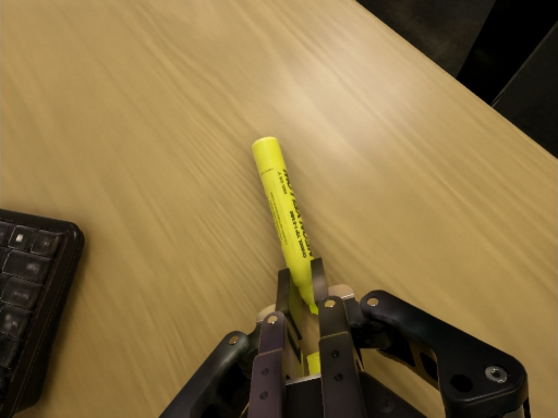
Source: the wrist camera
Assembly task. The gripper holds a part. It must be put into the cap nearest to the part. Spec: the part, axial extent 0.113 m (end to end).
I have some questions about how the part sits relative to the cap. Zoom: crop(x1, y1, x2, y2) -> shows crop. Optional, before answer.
crop(270, 230, 400, 360)
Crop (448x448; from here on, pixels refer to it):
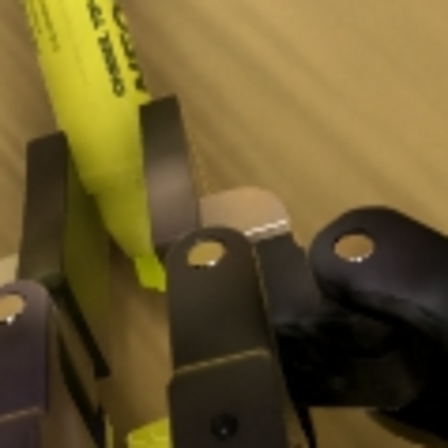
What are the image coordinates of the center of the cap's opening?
x=169, y=427
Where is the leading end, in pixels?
x=165, y=294
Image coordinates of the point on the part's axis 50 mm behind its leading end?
x=79, y=13
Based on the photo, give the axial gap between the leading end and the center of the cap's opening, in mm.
20.5 mm
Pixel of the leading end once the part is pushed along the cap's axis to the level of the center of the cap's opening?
x=201, y=420
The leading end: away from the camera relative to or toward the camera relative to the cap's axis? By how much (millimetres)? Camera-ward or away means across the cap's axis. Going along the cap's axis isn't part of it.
Unclear from this view: somewhere between 7.0 mm toward and 5.0 mm away. A closer look or another angle would help.
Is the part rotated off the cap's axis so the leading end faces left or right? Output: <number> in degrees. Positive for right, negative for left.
1
